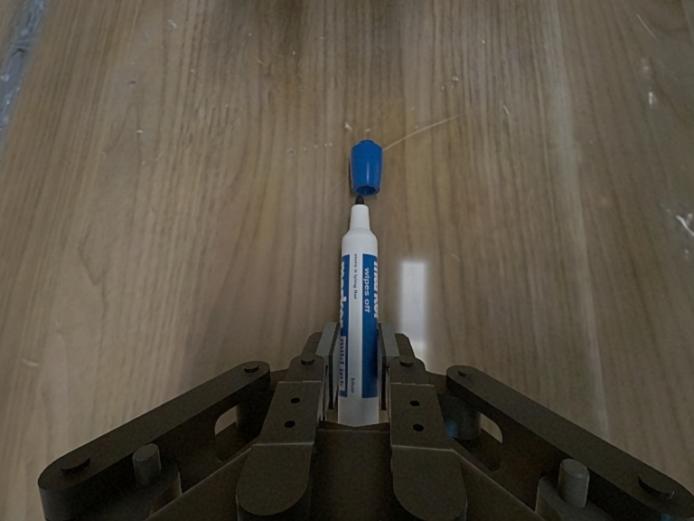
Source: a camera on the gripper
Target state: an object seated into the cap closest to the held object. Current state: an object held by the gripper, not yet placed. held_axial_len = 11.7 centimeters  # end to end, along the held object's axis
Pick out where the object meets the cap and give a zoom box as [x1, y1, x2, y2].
[310, 150, 410, 250]
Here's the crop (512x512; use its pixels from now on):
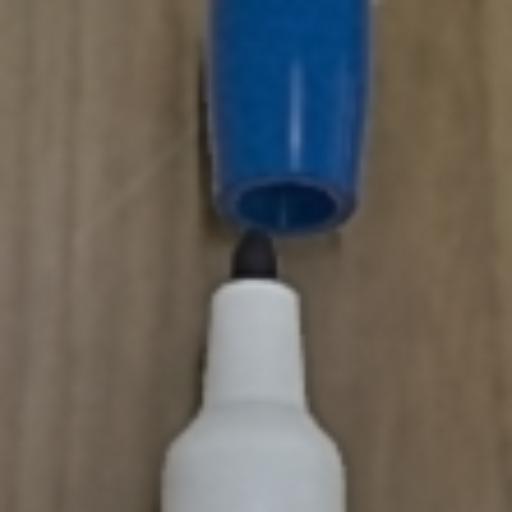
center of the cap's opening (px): [286, 207]
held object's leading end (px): [250, 221]
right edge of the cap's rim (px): [336, 208]
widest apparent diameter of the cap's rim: 99 px
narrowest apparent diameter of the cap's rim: 44 px
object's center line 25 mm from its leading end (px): [248, 450]
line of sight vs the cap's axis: 64.4°
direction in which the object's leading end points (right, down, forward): [0.02, -0.97, 0.25]
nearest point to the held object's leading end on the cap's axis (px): [286, 233]
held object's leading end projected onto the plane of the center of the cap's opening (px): [250, 195]
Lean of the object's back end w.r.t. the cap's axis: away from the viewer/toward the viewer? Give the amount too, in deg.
toward, 1.3°
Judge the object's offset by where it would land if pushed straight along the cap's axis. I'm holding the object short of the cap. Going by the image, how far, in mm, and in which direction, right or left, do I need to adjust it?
3.8 mm, right
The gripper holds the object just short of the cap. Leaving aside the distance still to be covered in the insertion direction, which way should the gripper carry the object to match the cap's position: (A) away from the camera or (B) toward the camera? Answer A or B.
A
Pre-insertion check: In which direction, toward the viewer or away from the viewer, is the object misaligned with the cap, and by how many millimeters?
Toward the viewer, 2.7 mm
